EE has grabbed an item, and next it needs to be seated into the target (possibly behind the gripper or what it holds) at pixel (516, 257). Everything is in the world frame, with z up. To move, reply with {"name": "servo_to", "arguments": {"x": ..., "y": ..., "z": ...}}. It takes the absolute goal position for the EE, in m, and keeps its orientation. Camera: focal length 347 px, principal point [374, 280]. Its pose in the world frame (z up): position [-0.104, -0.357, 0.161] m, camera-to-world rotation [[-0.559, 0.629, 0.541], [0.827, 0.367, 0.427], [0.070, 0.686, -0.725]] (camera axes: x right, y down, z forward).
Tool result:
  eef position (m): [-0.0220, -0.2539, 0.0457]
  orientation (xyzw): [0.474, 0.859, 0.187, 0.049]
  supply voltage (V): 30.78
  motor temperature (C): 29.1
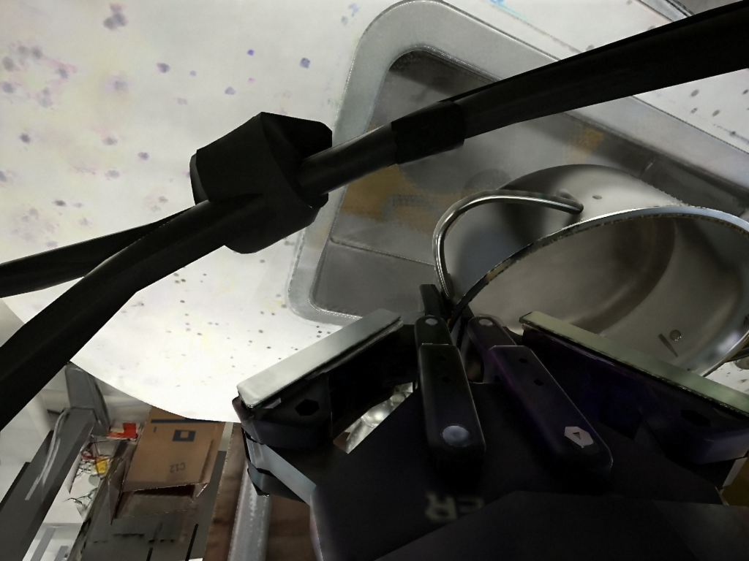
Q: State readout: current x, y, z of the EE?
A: [-0.0220, -0.2539, 0.0457]
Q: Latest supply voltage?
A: 30.78 V
